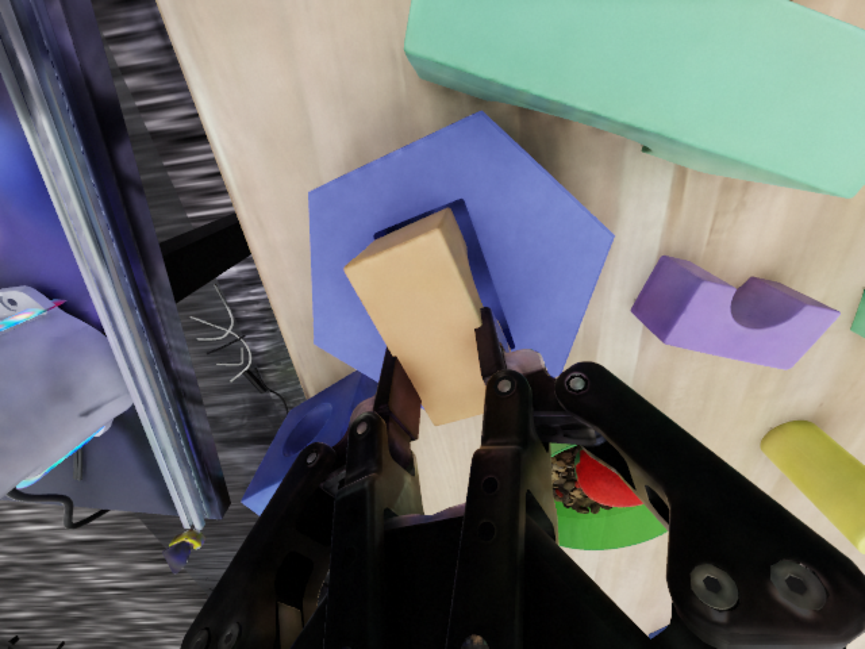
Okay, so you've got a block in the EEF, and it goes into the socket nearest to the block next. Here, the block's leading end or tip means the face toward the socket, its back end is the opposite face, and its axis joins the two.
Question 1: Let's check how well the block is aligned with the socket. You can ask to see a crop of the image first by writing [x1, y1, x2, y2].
[260, 130, 590, 460]
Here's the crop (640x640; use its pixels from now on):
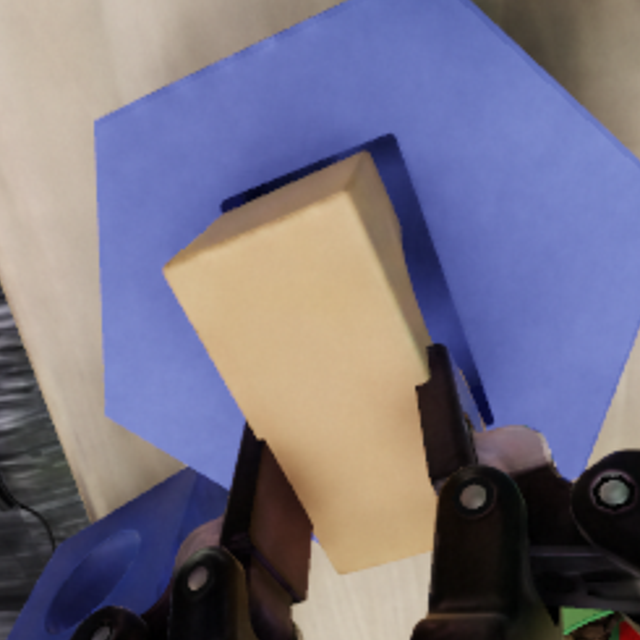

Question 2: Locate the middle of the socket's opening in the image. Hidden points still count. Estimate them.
(368, 321)

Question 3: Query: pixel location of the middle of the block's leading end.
(360, 329)

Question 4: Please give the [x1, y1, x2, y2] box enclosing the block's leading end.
[219, 145, 490, 475]

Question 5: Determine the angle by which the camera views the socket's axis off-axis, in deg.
25

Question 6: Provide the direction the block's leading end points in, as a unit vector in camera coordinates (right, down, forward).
[0.14, -0.45, 0.88]

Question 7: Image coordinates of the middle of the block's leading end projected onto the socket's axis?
(368, 332)

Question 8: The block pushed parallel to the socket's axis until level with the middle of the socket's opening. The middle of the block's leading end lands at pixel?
(360, 318)

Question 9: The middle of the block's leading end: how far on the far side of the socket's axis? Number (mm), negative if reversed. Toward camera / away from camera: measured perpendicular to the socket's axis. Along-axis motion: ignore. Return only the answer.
-0.9

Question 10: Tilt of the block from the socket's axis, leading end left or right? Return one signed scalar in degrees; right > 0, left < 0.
6

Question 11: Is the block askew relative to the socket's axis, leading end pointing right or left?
Right

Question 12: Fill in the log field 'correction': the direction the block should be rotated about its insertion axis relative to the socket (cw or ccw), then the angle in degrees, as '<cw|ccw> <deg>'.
cw 3

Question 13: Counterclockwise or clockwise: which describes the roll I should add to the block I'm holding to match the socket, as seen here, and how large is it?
Clockwise, 3°.

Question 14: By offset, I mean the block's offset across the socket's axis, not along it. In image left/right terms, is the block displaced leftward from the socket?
Yes

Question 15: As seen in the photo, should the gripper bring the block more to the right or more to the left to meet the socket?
It should bring it more to the right.
